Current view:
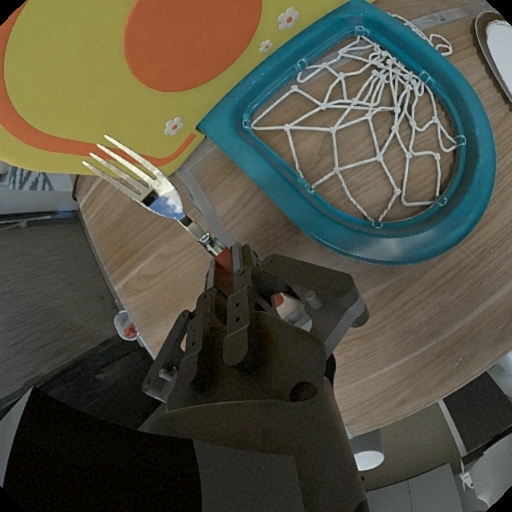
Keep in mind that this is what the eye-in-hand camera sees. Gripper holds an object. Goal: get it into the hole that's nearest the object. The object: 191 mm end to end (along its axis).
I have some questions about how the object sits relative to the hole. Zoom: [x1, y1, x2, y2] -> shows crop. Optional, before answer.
[240, 280, 340, 380]
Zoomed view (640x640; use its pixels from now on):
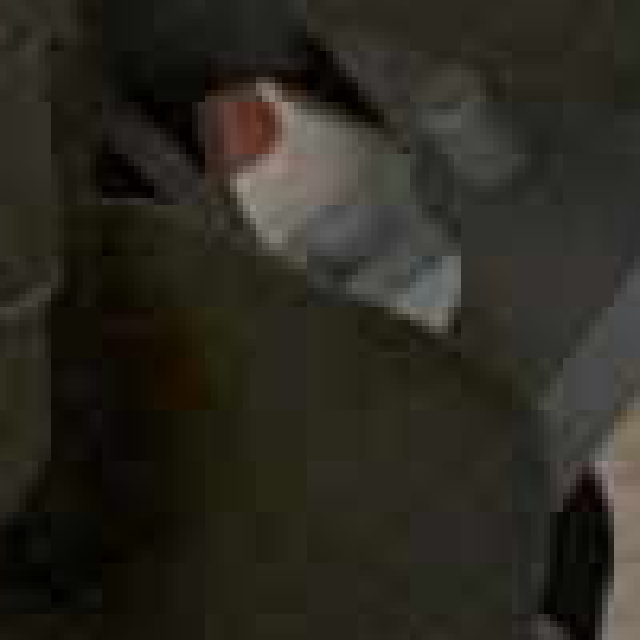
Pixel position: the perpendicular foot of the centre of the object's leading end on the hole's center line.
[279, 187]
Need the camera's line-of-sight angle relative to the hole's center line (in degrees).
45°
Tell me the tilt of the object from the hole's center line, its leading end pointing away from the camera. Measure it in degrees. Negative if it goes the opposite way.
10
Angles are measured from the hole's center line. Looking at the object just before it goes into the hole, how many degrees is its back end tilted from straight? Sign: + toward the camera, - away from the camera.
+10°
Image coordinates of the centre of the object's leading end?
[245, 155]
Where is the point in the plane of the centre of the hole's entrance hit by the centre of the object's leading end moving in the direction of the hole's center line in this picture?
[321, 210]
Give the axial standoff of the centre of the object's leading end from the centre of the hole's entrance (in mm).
19 mm
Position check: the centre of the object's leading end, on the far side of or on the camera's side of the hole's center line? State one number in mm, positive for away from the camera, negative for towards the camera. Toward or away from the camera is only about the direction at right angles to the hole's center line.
10
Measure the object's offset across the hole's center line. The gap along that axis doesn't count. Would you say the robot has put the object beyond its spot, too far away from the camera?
Yes
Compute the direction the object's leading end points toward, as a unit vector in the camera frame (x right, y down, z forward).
[0.55, 0.56, 0.62]
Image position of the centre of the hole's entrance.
[355, 242]
